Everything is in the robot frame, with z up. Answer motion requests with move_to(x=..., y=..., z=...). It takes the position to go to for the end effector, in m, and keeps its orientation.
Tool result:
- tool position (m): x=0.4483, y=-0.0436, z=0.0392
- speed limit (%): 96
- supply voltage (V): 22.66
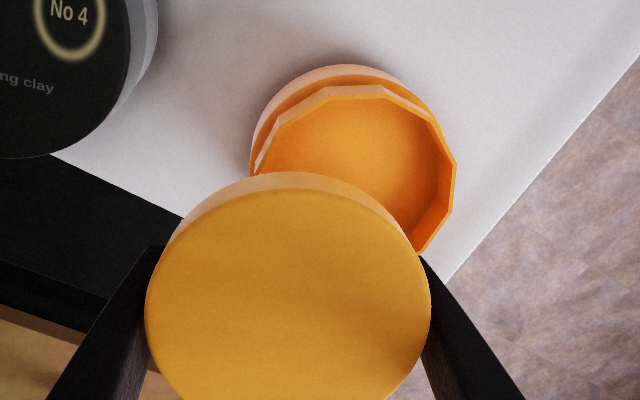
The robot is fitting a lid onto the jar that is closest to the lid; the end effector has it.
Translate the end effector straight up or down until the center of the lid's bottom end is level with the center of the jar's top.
move_to(x=0.4483, y=-0.0436, z=0.0129)
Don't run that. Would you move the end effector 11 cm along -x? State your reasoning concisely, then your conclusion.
Now at x=0.4483, y=-0.0436, z=0.0392
Move by x=-0.1100, y=0.0000, z=0.0000
x: 0.4483 - 0.1100 = 0.3383
y: -0.0436 + 0.0000 = -0.0436
z: 0.0392 + 0.0000 = 0.0392
Final answer: move_to(x=0.3383, y=-0.0436, z=0.0392)
